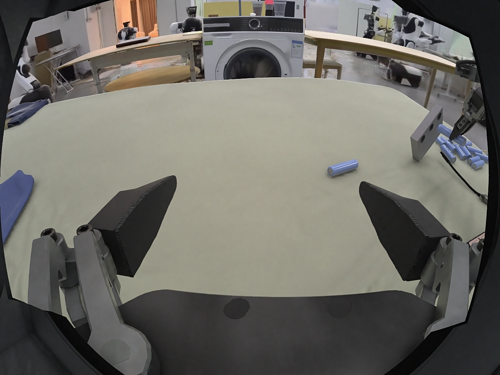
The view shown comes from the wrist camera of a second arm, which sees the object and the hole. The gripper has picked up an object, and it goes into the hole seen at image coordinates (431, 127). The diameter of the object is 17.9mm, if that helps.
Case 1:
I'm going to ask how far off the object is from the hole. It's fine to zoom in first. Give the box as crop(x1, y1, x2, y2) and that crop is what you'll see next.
crop(390, 90, 490, 190)
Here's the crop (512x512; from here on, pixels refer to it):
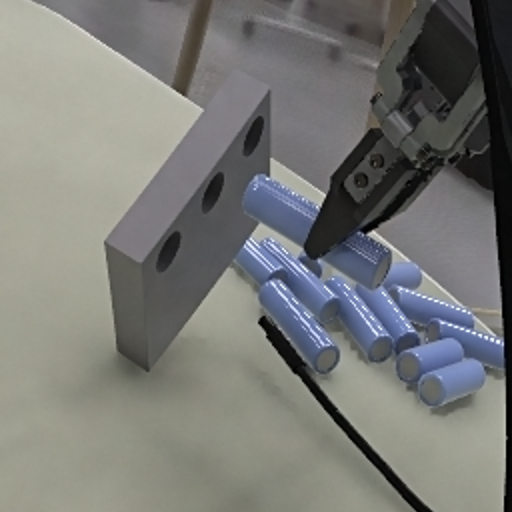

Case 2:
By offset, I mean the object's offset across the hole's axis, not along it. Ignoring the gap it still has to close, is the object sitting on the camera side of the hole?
Yes

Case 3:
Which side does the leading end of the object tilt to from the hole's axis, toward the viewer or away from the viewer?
Away

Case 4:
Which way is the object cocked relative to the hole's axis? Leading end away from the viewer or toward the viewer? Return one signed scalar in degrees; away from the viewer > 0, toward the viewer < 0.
7
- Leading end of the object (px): (253, 193)
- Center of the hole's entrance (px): (212, 192)
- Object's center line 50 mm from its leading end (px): (351, 252)
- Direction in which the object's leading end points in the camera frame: [-0.34, -0.56, 0.75]
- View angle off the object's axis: 65°
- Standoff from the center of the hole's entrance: 21.1 mm
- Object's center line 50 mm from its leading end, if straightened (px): (355, 255)
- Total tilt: 7°
